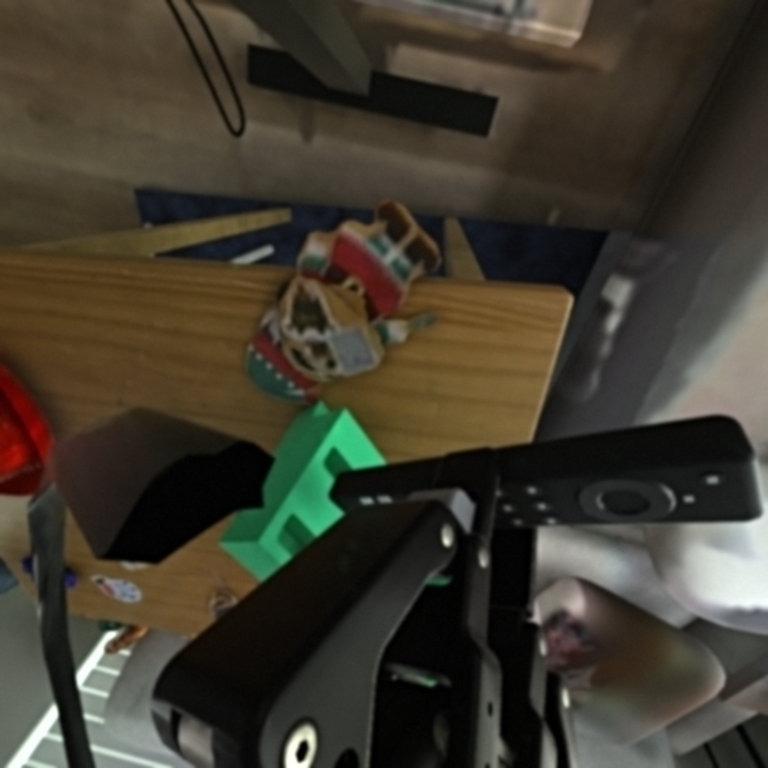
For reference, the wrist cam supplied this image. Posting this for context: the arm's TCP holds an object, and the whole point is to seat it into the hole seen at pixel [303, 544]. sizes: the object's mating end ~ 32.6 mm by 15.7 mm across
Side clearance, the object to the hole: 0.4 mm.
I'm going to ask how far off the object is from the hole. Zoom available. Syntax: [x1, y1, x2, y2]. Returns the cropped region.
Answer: [200, 340, 570, 710]
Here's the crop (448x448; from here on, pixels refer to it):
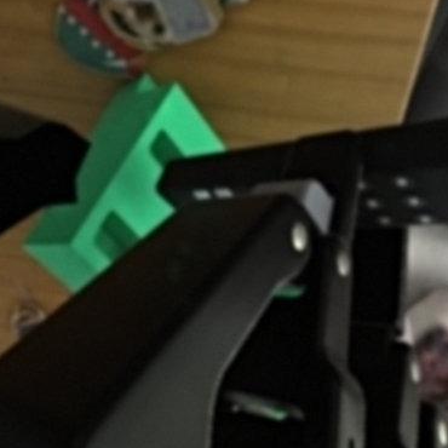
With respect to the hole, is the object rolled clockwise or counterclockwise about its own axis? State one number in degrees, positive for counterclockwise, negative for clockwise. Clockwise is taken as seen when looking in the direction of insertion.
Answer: 6
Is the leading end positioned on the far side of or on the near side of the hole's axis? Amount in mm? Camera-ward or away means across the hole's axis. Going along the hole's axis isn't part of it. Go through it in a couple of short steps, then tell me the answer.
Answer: Leading end at (179, 195), hole at (125, 248)
Gap along the axis ≈ 26.6 mm
Pushed straight in, it lands at (136, 199)
Its miss has a component of 10.2 px to the far side
Scale that way ≈ 1.74 px/mm
Offset = 10.2 / 1.74 = 5.9 mm
Answer: Far side, 5.9 mm
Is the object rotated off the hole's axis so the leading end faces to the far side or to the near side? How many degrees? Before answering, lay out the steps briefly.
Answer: If it were straight, the object would be seen about 47° from end-on
It's seen about 46° from end-on
Its back end leans 47 - 46 = 1° to the near side, so its leading end points to the far side
Answer: Far side, 1°
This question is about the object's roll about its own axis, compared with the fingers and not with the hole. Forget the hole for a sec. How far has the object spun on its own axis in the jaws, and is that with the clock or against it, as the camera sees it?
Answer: 6 degrees against the clock
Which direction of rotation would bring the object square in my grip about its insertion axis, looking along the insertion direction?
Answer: Clockwise
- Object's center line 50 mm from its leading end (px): (281, 186)
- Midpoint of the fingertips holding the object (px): (351, 175)
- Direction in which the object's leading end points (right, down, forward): [-0.78, 0.25, 0.57]
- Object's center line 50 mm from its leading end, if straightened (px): (281, 185)
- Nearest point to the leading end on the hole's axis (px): (169, 247)
